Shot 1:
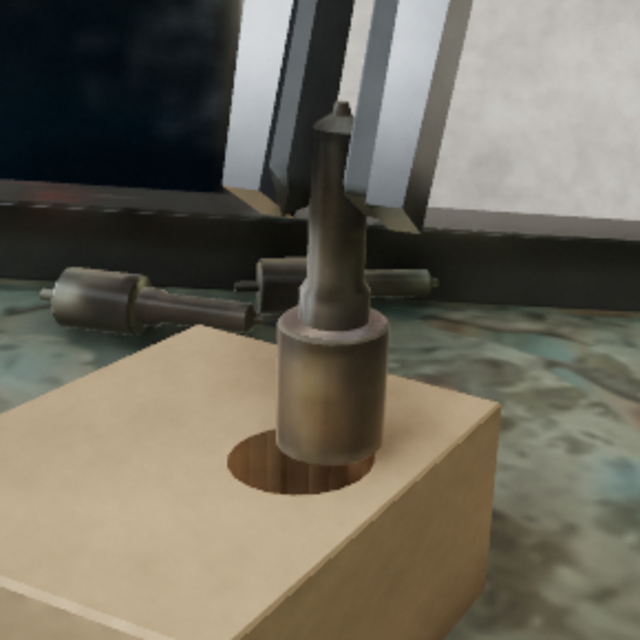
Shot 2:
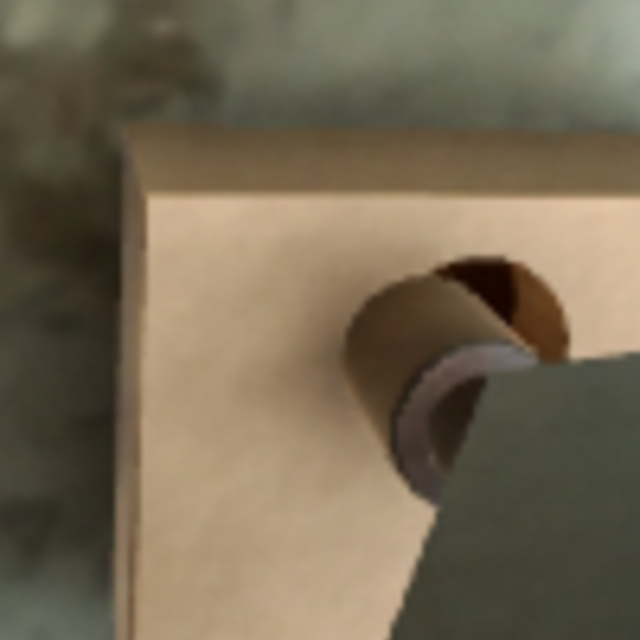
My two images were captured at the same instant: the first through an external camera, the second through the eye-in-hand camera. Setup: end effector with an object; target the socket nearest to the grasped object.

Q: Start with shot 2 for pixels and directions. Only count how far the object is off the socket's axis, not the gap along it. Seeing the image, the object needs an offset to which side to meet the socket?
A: The right
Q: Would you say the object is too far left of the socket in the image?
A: Yes
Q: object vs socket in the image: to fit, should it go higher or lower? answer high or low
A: low
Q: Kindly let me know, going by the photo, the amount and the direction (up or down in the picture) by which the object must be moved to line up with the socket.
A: Down, 1.1 mm
